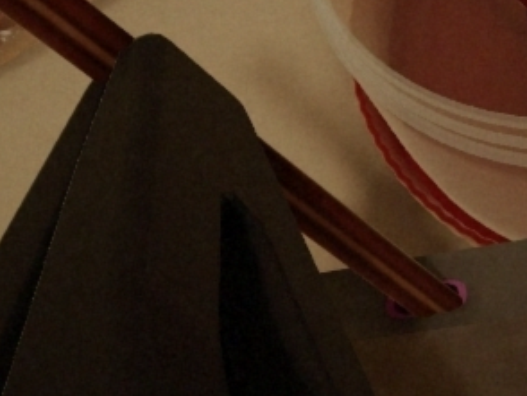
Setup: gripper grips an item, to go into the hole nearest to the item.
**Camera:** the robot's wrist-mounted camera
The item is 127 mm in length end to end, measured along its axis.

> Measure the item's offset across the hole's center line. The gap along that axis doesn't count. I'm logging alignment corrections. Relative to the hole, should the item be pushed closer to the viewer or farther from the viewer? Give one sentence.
It should be pushed farther from the viewer.
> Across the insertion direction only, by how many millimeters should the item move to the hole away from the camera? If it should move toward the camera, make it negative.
+2.6 mm
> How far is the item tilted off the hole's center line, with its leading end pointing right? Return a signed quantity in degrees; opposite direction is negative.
14.0
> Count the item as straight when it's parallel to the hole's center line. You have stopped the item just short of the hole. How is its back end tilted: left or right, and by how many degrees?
Left, 14.0°
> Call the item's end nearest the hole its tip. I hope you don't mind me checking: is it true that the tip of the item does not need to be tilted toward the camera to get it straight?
No
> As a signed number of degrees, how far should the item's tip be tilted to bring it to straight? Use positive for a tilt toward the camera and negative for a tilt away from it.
+6.3°
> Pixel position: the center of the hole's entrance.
(425, 299)
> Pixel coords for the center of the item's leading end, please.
(438, 306)
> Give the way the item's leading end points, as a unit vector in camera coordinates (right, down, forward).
[0.58, 0.49, 0.65]
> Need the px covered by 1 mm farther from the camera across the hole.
7.1
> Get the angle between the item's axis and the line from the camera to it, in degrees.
33.1 degrees
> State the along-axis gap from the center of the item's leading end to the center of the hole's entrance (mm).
1.2 mm
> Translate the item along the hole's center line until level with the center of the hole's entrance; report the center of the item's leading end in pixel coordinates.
(441, 312)
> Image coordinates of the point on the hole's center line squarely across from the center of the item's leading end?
(422, 293)
